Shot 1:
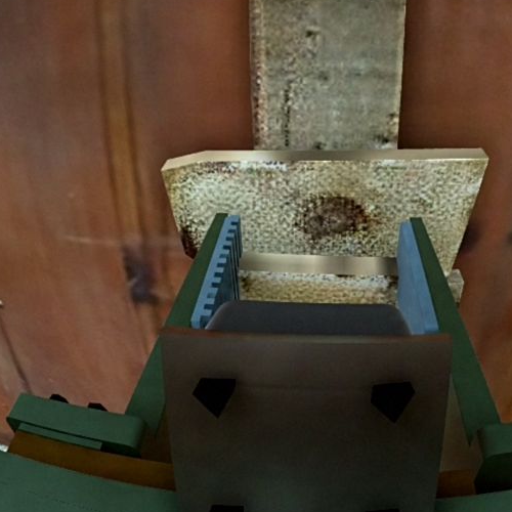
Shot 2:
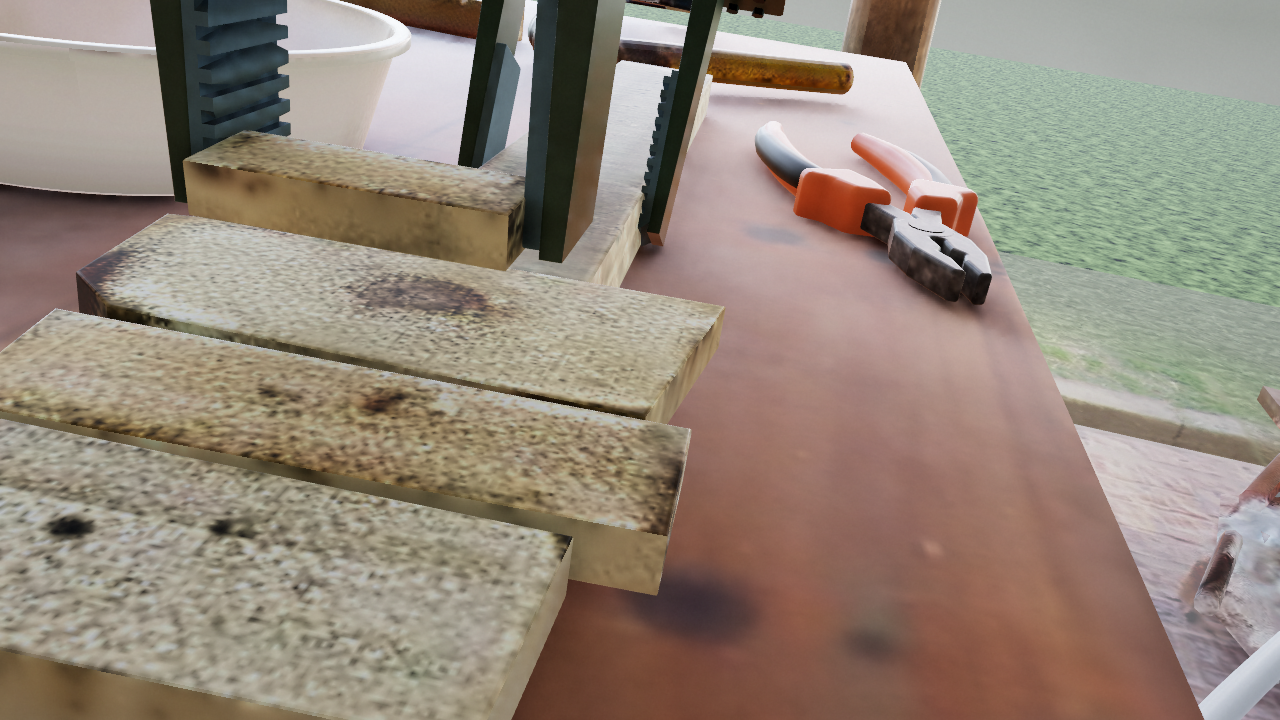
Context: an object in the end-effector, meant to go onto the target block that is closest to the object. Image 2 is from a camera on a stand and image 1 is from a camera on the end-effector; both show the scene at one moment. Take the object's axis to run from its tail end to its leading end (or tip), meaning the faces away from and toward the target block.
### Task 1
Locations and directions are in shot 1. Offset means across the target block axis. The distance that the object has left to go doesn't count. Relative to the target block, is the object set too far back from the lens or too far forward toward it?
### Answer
Too far back from the lens, 8 mm.
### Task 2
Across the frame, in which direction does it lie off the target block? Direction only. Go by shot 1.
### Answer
left
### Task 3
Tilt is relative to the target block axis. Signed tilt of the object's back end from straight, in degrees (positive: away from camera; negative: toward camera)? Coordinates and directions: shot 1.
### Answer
+5°
